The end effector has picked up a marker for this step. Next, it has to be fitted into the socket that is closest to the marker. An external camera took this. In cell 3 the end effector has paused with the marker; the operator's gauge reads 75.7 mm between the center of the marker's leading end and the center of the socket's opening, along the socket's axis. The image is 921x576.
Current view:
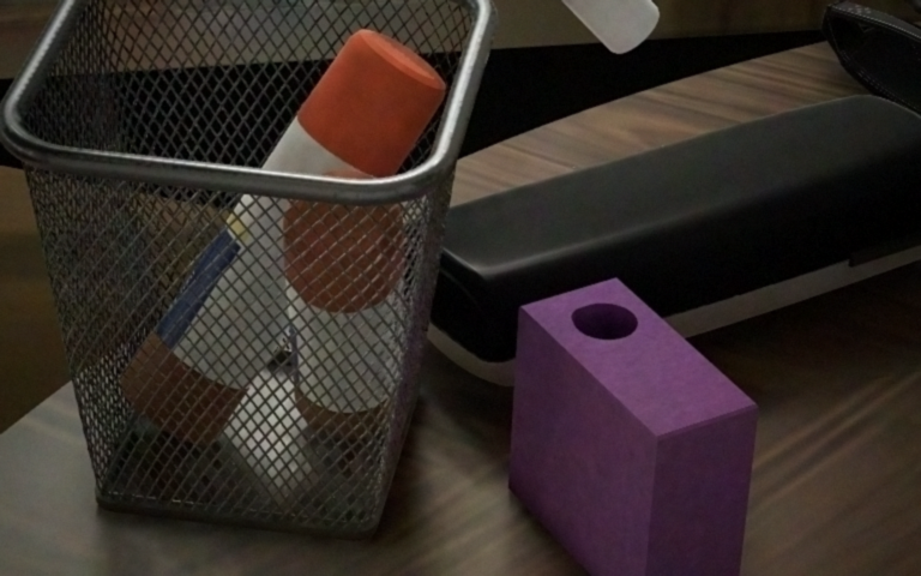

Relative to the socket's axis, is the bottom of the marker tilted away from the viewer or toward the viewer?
Away
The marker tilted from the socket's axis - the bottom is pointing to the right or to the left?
Right
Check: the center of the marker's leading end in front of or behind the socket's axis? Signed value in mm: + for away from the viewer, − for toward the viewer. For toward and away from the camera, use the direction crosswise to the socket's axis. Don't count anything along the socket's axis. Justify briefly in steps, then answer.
Bottom at (636, 31), socket at (604, 321)
Gap along the axis ≈ 75.7 mm
Pushed straight in, it lands at (612, 323)
Its miss has a component of 1.4 px toward the viewer
Scale that way ≈ 2.45 px/mm
Offset = 1.4 / 2.45 = 0.6 mm
Answer: -0.6
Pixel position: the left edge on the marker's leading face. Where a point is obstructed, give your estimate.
(611, 47)
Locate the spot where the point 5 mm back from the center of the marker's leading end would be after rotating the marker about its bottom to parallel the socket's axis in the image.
(638, 11)
